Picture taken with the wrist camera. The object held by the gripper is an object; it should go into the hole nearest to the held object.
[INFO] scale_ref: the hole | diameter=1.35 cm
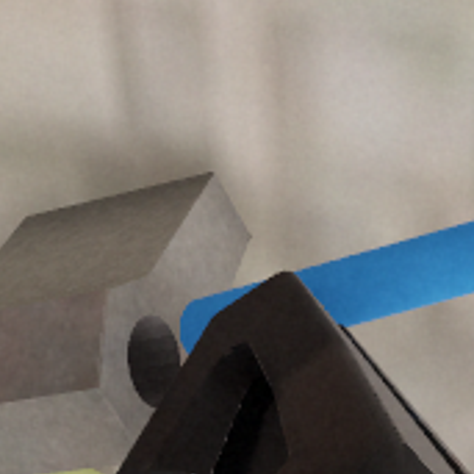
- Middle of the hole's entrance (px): (155, 361)
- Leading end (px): (198, 333)
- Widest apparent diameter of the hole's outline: 94 px
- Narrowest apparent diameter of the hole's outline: 52 px
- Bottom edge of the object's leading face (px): (205, 366)
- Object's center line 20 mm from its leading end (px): (301, 304)
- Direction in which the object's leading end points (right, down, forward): [-0.75, 0.35, 0.56]
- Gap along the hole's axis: 8.5 mm
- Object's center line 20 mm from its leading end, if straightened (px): (316, 312)
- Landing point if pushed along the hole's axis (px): (151, 341)

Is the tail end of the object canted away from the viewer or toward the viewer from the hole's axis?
Toward

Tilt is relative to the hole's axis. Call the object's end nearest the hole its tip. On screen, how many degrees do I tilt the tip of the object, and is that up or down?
4°, up

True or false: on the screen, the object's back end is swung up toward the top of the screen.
True
